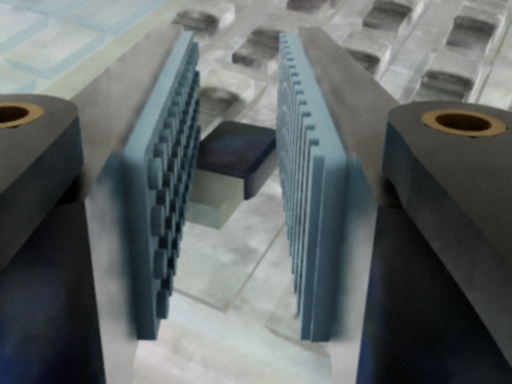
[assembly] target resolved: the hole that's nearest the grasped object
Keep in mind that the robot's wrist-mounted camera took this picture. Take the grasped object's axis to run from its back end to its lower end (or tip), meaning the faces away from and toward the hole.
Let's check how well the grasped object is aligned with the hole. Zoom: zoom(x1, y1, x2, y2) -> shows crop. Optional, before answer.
zoom(90, 70, 370, 350)
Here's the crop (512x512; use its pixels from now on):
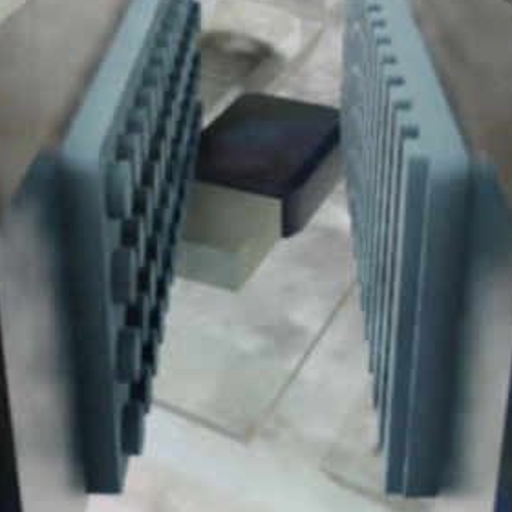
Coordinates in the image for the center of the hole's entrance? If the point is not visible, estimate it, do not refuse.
(248, 293)
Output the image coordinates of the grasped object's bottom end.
(245, 214)
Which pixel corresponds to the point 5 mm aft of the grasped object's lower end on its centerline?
(244, 173)
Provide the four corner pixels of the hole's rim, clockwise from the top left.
(248, 181), (388, 228), (249, 436), (90, 368)
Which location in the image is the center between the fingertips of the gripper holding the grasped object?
(272, 43)
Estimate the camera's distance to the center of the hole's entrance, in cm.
12.4 cm
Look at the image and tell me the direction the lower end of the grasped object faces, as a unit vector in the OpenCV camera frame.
[-0.01, 0.84, 0.54]
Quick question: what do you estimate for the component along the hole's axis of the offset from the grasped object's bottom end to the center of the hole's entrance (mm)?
13.9
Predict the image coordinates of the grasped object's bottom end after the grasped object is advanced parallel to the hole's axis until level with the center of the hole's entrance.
(250, 304)
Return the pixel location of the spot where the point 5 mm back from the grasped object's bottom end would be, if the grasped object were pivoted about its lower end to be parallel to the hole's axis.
(243, 178)
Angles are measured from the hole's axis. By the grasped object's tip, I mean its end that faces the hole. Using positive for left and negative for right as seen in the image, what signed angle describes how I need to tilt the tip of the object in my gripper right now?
-2°
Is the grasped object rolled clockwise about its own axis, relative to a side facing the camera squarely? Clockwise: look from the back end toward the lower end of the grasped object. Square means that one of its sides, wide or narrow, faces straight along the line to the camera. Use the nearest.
Yes
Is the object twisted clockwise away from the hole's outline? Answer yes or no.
No
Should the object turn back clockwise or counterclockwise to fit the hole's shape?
clockwise
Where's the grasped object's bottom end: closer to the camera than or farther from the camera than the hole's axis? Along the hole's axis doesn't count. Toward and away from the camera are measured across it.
Closer
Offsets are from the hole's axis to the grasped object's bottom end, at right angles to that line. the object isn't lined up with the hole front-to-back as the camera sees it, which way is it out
forward, toward the camera
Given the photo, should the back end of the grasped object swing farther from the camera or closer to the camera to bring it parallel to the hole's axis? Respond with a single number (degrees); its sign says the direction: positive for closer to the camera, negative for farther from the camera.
+10
